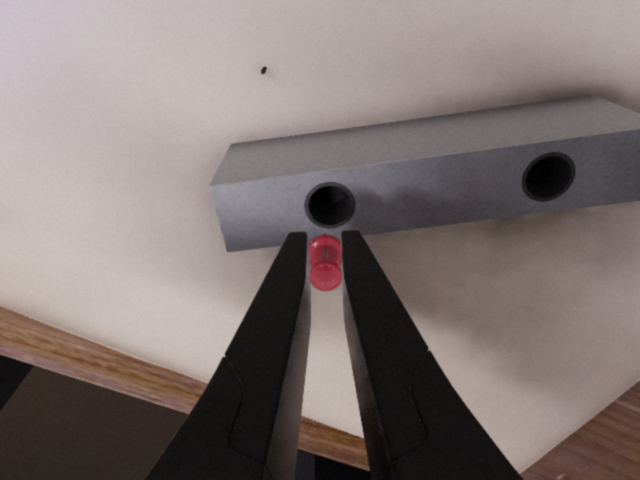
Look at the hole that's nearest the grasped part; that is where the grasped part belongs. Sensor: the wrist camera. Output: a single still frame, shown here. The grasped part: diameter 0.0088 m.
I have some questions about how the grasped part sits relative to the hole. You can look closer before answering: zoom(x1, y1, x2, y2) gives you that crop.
zoom(200, 160, 360, 320)
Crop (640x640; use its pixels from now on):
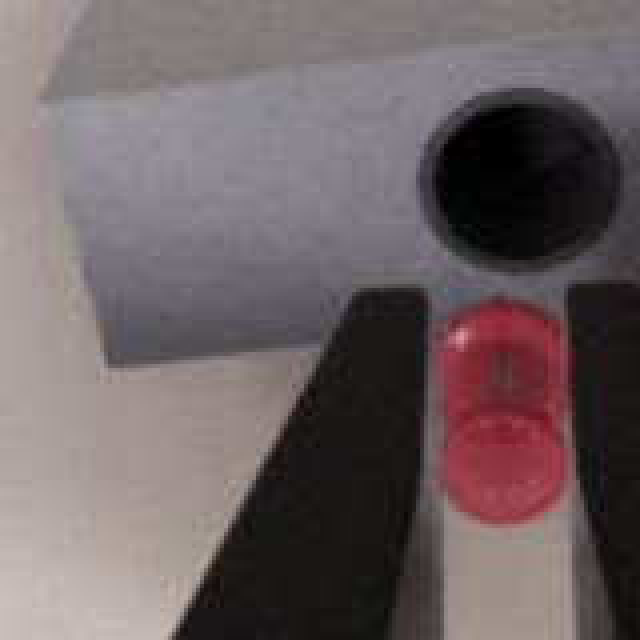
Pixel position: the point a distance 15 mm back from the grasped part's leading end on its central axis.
(501, 392)
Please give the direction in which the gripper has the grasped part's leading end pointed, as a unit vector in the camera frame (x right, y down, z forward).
[0.00, -0.40, 0.92]
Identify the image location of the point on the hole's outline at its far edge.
(523, 260)
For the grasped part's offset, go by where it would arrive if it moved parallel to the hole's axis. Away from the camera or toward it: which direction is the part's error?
Away from the camera.
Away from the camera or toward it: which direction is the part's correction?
Toward the camera.
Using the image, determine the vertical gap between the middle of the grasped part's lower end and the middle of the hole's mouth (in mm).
14.7 mm
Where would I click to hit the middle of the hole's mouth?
(519, 183)
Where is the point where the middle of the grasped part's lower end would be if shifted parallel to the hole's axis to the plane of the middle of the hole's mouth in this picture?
(495, 193)
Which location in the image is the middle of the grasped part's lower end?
(499, 290)
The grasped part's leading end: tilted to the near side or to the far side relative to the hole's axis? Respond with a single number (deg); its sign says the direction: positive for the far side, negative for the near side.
5.2
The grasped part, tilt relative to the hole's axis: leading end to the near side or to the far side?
Far side
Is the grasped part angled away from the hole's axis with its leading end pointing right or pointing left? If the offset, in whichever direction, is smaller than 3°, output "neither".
neither
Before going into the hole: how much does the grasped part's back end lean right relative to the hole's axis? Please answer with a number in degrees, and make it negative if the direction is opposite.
-0.3
